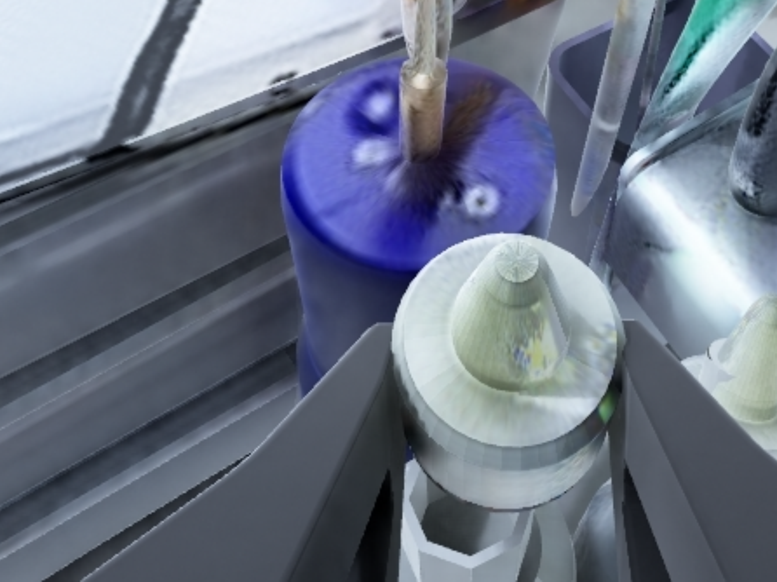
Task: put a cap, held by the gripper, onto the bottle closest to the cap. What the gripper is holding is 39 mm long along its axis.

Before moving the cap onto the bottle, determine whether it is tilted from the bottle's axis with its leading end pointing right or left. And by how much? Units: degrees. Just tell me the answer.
Right, 1°
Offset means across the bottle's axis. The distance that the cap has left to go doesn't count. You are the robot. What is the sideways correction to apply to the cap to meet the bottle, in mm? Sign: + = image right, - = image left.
-4 mm
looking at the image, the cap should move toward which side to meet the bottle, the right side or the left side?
the left side
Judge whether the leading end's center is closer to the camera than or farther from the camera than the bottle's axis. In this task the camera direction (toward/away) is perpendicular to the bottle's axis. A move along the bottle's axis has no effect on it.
Closer
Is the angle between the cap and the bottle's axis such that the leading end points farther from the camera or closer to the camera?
Farther
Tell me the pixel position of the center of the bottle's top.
[467, 495]
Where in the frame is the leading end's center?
[502, 405]
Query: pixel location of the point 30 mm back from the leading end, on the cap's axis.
[506, 299]
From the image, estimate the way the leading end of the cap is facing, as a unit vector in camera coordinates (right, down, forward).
[-0.02, 0.55, 0.83]
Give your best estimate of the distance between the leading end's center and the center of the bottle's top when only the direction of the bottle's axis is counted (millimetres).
30 mm
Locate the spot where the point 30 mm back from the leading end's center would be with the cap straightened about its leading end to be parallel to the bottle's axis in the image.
[514, 262]
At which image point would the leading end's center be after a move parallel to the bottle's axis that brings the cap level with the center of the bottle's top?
[494, 503]
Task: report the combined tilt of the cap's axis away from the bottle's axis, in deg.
7°
